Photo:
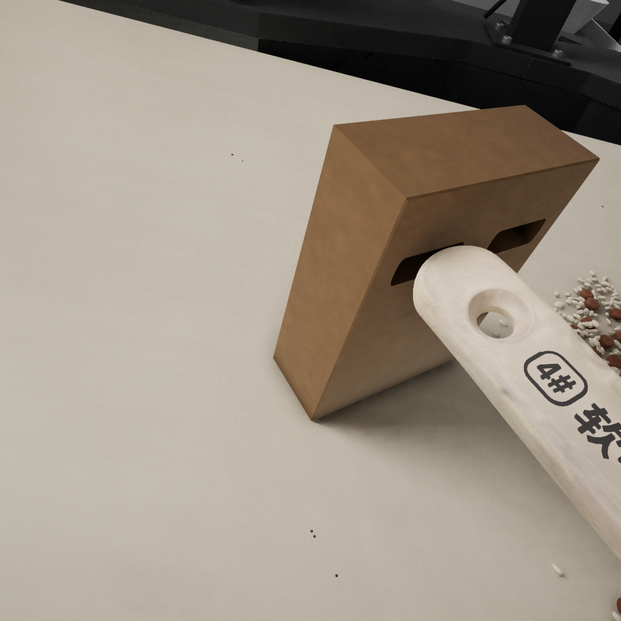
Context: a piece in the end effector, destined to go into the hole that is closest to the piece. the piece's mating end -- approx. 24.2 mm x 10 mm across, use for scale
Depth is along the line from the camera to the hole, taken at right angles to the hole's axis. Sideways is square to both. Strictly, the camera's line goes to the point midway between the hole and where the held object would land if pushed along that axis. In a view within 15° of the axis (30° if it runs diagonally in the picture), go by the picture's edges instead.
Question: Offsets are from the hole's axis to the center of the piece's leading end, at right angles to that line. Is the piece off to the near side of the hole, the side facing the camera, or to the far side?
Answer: near

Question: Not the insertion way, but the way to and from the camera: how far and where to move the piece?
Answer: 10 mm farther from the camera

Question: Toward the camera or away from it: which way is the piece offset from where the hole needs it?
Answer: Toward

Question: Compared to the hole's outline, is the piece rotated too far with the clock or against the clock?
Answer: against
